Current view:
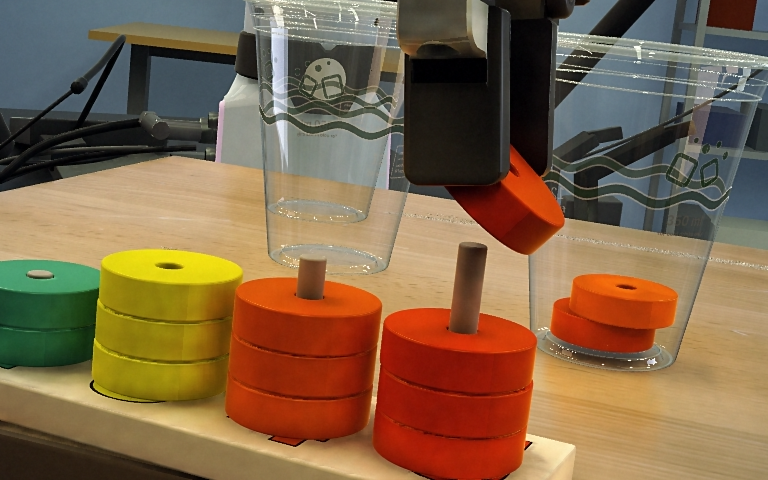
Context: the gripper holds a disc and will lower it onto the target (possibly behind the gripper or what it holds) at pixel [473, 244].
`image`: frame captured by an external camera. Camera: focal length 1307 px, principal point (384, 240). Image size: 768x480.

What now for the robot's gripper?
Tilt the disc's rear end 39° to the left and 8° further from the camera, pivoting on its lower end. Shift the disc 1 mm to the right and 8 mm further from the camera. Then guide it straight on.
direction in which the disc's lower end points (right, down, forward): [-0.69, 0.65, 0.31]
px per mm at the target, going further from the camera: 0.8
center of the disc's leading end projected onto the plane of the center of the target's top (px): (469, 250)
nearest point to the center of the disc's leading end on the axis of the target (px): (480, 189)
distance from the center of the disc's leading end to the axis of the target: 8 mm
